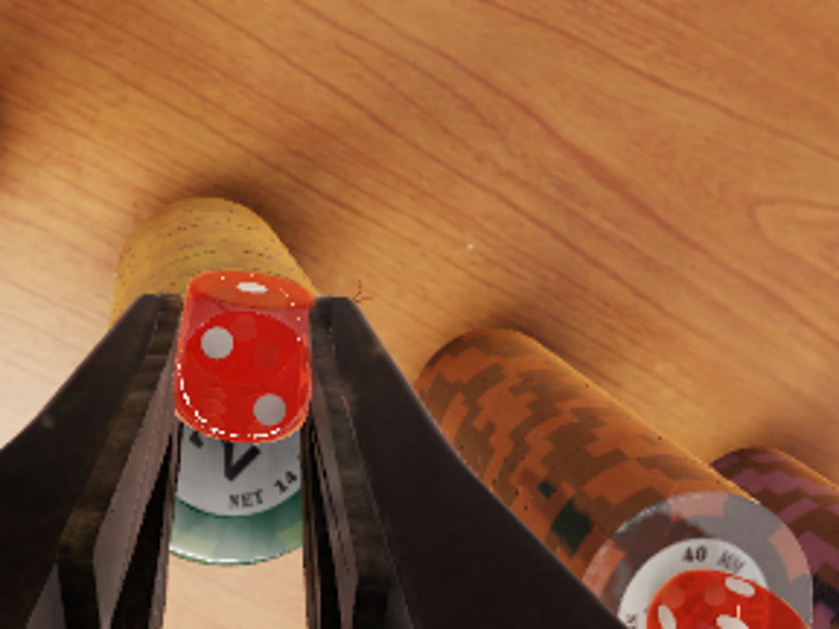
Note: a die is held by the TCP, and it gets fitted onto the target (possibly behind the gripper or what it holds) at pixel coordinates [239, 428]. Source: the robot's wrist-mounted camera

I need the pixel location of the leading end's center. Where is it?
(244, 327)

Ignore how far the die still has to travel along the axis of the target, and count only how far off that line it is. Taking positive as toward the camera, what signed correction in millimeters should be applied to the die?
-15 mm

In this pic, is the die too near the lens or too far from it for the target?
Too near

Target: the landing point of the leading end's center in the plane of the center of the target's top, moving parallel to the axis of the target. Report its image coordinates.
(242, 321)

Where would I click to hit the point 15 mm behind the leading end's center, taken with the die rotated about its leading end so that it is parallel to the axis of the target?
(260, 375)

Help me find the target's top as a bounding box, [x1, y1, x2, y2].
[94, 288, 377, 567]

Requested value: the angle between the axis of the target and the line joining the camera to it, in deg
28°

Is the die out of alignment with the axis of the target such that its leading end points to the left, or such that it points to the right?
Right

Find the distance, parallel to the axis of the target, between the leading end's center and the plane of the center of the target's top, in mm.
3 mm

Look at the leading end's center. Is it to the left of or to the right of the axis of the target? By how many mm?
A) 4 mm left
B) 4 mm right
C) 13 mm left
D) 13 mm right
B

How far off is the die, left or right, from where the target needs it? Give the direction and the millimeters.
4 mm right
